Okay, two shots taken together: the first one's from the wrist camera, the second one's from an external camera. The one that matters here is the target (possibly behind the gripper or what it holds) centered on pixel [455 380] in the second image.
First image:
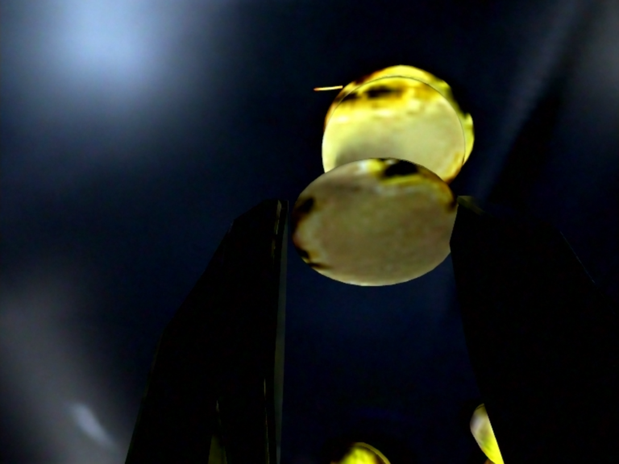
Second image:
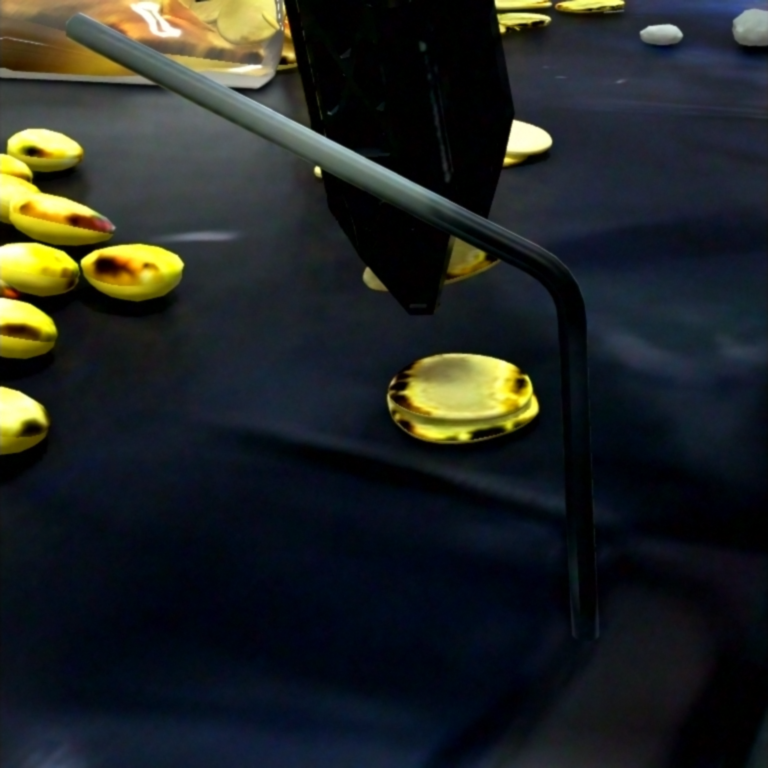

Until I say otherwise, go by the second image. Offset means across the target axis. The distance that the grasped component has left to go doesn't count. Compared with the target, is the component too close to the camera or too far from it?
Too far
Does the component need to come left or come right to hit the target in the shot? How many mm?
Right, 4.1 mm
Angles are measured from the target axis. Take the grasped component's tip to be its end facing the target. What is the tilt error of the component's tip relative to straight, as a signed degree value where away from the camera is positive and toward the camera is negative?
-3.5°
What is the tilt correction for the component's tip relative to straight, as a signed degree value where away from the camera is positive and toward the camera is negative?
+3.5°
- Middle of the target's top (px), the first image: [392, 153]
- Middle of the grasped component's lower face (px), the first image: [375, 222]
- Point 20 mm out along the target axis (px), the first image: [396, 188]
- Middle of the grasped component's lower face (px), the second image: [435, 269]
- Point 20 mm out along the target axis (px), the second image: [454, 298]
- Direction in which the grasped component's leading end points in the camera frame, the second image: [0.22, 0.91, 0.34]
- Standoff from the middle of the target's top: 25.0 mm
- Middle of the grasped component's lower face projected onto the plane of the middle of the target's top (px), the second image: [436, 371]
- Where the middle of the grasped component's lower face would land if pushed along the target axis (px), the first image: [374, 174]
